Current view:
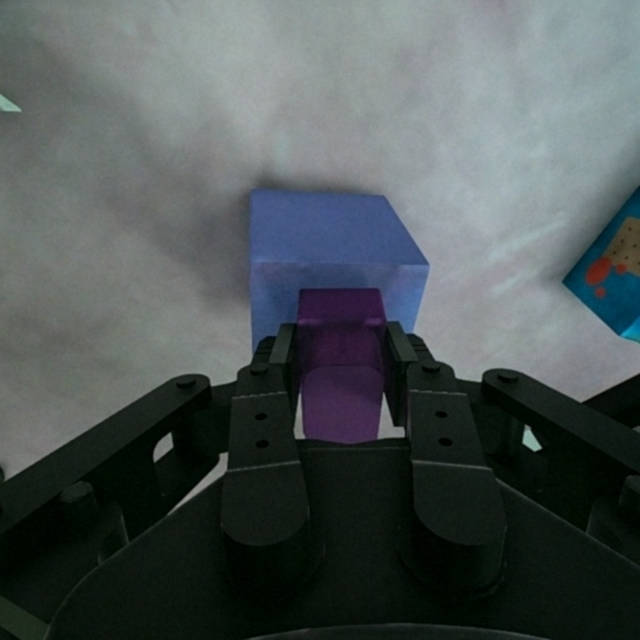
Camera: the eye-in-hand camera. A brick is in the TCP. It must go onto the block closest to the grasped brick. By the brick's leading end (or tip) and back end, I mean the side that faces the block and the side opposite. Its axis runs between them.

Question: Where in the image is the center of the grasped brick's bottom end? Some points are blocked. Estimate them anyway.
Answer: [338, 352]
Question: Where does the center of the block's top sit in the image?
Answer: [334, 335]
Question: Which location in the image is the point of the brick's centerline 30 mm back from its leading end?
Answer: [341, 409]
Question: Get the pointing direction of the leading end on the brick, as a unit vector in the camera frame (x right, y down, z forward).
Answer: [0.00, -0.61, 0.79]
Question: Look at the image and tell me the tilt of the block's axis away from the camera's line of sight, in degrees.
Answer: 41.1°
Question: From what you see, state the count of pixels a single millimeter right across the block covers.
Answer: 2.4
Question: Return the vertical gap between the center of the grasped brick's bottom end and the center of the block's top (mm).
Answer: 5.5 mm
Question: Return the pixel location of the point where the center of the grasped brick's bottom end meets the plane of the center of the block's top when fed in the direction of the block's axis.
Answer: [336, 343]
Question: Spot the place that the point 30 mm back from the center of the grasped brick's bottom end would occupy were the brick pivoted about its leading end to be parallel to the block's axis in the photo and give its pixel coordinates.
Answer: [352, 409]
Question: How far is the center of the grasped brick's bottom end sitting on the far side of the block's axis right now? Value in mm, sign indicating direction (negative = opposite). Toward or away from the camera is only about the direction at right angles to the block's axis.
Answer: 4.3
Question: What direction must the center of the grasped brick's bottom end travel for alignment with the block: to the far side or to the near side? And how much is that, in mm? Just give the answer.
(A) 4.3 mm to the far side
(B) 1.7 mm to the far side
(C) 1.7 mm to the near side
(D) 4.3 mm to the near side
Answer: D
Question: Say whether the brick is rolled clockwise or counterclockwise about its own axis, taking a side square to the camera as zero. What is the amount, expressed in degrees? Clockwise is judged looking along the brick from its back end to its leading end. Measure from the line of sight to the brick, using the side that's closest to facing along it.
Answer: Clockwise, 3.2°
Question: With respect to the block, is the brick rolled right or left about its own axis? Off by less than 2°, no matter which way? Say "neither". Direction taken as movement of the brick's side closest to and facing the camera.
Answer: Left
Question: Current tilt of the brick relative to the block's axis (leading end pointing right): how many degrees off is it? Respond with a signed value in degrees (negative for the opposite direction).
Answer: 7.1
